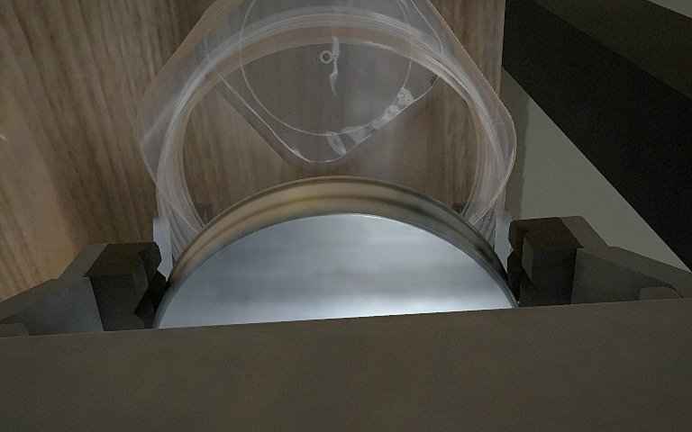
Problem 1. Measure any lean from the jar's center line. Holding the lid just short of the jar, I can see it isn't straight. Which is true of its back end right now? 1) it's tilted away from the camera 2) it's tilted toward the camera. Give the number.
2

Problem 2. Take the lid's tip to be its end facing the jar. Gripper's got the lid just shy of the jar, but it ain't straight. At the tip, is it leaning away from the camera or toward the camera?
Away

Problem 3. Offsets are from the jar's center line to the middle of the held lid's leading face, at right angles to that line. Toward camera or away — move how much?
32 mm toward the camera.
